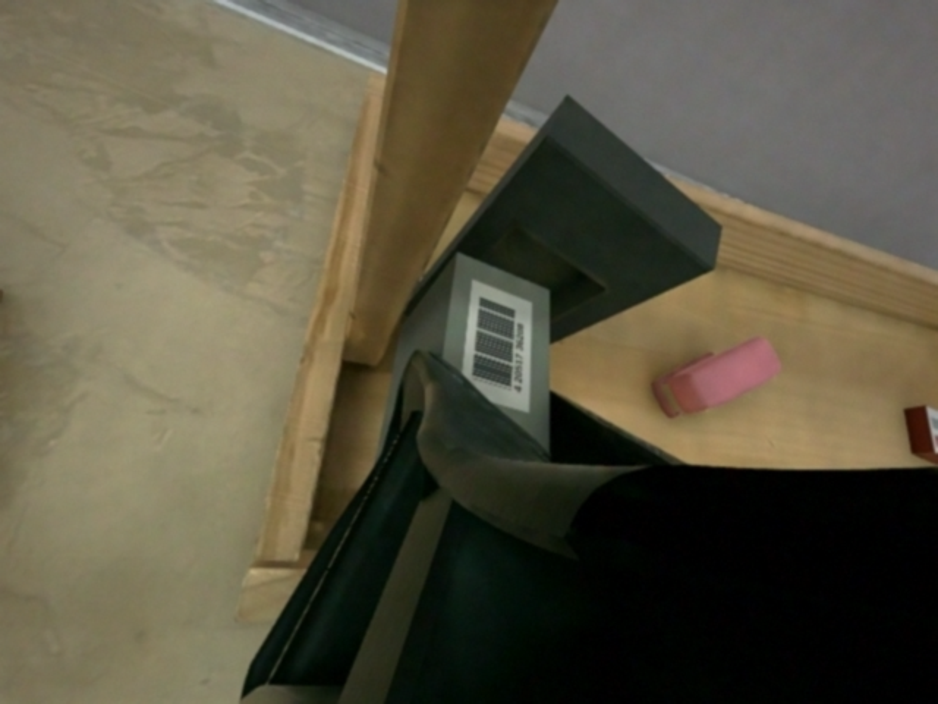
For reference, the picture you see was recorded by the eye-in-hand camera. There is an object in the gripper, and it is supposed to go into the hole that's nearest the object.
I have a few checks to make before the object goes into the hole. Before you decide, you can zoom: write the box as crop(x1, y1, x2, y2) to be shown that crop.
crop(350, 100, 760, 510)
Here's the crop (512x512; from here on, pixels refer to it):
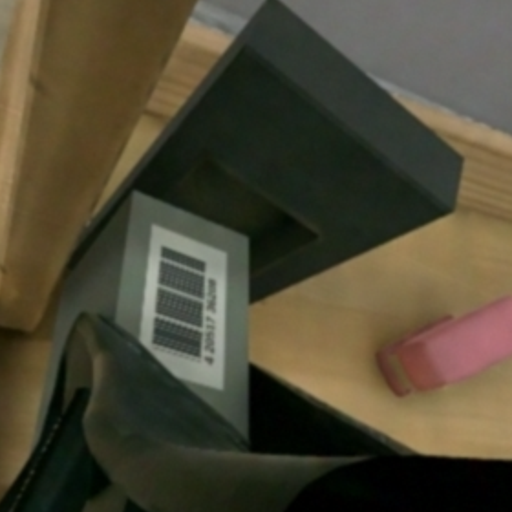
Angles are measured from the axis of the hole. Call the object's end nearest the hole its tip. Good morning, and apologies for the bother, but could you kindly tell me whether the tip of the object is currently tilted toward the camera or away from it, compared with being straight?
Away
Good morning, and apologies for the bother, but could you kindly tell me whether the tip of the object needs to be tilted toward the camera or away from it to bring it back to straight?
Toward
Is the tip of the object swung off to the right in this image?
No.
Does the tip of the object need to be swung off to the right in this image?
Yes.
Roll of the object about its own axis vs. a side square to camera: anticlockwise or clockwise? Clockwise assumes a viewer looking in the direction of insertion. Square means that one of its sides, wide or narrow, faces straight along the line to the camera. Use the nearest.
Clockwise
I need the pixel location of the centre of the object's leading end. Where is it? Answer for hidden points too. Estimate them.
[148, 261]
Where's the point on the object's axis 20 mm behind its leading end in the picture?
[141, 321]
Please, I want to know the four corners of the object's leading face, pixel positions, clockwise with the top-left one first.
[134, 186], [249, 236], [157, 314], [63, 282]
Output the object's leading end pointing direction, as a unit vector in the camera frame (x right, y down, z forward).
[0.09, -0.86, 0.50]
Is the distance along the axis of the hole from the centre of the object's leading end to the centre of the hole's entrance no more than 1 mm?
No
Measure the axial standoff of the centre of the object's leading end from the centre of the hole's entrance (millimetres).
16.4 mm
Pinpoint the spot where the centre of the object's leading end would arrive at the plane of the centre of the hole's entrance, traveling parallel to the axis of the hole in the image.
[168, 219]
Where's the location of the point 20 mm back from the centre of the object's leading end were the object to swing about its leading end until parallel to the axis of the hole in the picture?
[120, 318]
